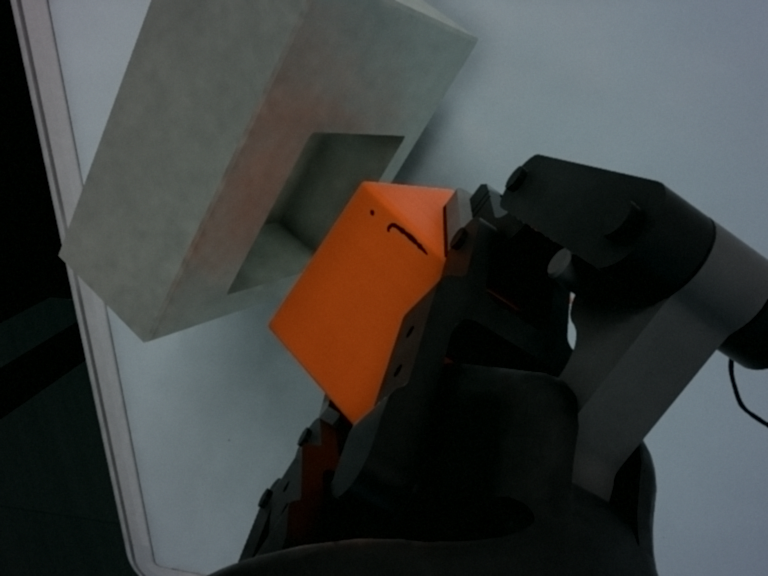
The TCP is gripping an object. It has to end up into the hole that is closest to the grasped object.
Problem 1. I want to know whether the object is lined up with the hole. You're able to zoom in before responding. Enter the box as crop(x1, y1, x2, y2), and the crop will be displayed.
crop(150, 40, 470, 360)
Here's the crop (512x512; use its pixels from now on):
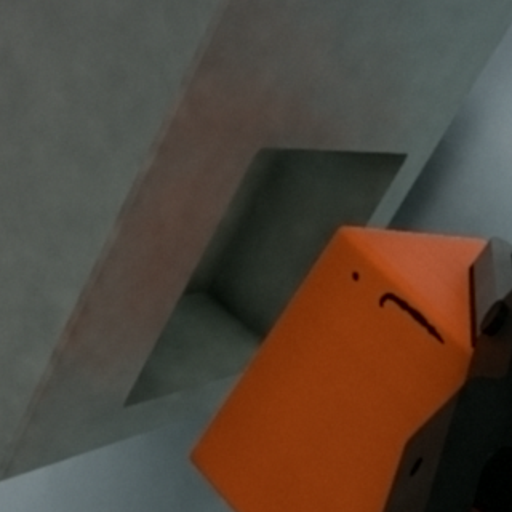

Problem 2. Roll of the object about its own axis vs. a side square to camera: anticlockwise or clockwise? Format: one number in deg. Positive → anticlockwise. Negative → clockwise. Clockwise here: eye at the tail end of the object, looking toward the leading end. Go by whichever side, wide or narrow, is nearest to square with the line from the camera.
25

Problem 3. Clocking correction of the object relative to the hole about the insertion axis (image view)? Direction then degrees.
CCW 2 deg

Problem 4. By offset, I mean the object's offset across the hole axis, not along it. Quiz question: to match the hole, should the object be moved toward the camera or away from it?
Toward it

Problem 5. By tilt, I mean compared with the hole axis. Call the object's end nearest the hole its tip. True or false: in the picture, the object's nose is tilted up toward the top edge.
True

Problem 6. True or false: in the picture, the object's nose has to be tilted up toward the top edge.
False

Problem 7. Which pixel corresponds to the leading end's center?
(341, 340)

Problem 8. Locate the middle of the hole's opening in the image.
(274, 273)

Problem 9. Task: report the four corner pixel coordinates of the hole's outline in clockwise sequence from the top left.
(258, 147), (409, 153), (284, 360), (120, 408)

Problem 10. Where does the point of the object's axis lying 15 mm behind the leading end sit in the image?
(397, 396)

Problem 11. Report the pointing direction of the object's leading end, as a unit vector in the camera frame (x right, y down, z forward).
[-0.66, -0.67, 0.33]

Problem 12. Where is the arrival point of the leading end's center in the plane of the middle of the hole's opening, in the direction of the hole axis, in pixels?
(282, 289)
